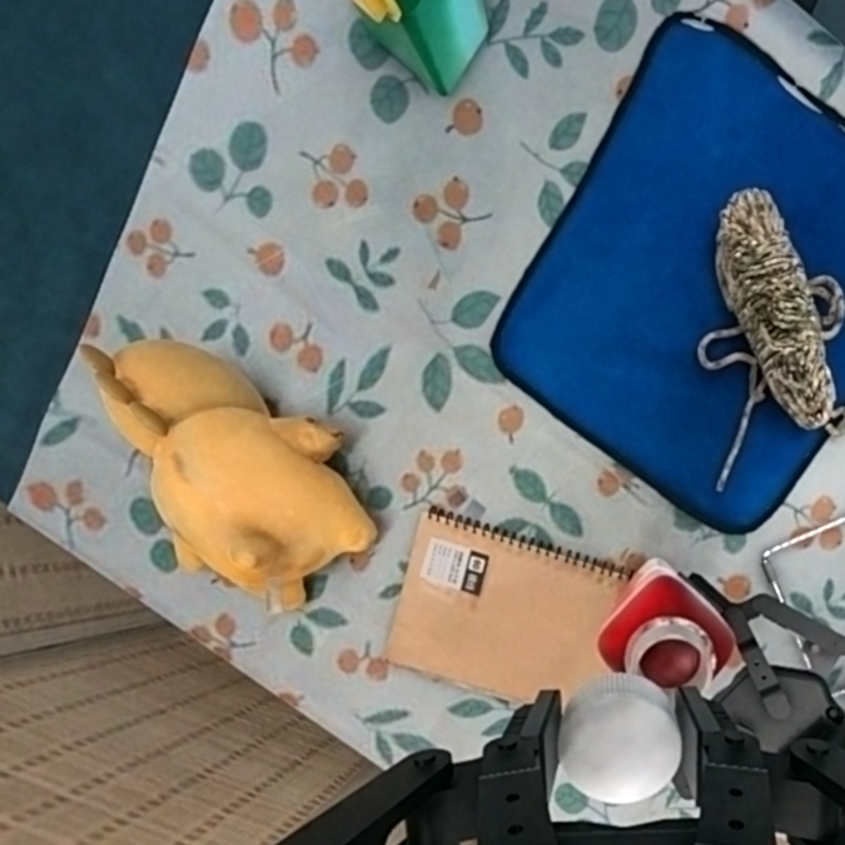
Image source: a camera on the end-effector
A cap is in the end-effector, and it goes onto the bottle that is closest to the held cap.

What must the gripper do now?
Swing the cap's rear end 3 deg left and 5 deg closer to the camera, pivoting on its leading end. Shift the cap 21.5 mm right and 8.8 mm closer to the camera. Then slide it straight on.
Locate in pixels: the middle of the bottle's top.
[672, 672]
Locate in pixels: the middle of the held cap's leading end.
[618, 725]
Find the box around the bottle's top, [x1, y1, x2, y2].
[632, 634, 712, 710]
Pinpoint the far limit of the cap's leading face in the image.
[622, 775]
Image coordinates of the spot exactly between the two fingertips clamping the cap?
[619, 720]
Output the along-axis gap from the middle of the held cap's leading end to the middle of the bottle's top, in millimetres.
29.1 mm
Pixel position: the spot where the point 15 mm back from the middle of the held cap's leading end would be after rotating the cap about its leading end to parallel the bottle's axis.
[616, 745]
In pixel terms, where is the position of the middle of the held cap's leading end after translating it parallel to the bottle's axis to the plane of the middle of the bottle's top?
[621, 695]
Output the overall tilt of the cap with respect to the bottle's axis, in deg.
6 deg
